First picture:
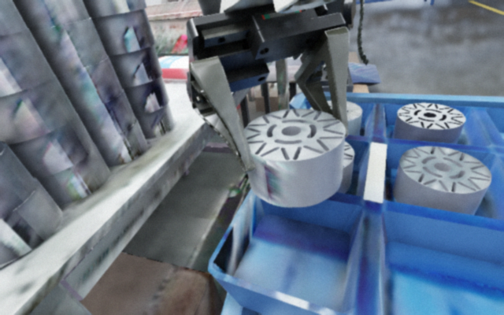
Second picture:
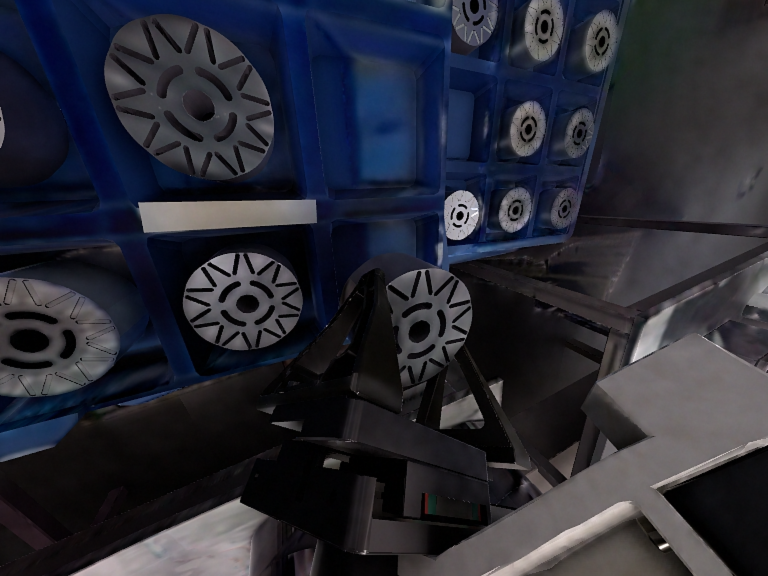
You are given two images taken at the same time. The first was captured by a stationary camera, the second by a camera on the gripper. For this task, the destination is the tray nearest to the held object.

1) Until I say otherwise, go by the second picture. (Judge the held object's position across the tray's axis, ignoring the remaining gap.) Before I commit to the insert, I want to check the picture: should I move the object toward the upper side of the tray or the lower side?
Move it toward the upper side in the picture.
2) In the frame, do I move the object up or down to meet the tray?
up
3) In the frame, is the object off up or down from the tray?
down
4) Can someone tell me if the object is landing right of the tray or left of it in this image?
It's landing left of it.
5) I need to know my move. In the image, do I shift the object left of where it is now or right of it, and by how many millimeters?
Right of it, 22.5 mm
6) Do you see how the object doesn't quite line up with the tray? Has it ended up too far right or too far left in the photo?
It's ended up too far left.
